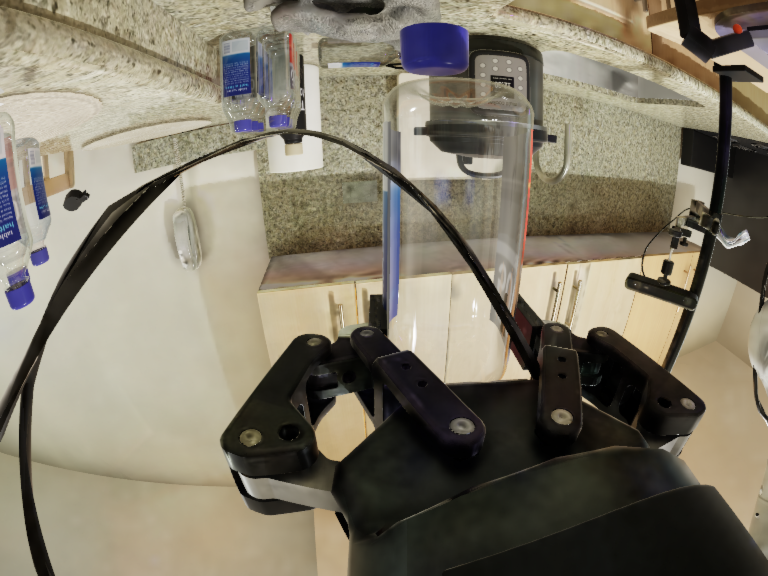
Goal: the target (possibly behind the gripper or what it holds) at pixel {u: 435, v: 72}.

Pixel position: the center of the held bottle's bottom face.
(456, 89)
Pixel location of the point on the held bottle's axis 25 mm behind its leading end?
(455, 144)
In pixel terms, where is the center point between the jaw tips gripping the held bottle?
(444, 307)
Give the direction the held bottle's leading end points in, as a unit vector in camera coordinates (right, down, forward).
[0.00, -0.94, -0.35]
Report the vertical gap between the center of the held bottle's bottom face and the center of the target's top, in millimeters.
9
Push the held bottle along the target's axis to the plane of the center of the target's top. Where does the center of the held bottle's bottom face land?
(455, 69)
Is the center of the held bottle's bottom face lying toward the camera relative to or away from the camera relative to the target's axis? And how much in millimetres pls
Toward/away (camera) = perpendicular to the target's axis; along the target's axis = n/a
Unclear from this view: probably between 15 mm toward and 3 mm toward. I'd look again from closer, or from another side.
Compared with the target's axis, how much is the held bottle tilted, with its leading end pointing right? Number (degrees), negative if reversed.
1
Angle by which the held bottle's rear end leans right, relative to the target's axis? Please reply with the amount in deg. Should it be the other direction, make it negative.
-1
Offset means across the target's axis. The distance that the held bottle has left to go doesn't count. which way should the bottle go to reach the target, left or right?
left
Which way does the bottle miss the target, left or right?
right
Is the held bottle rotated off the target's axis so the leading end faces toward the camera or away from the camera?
away
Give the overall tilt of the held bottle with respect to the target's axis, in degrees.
5
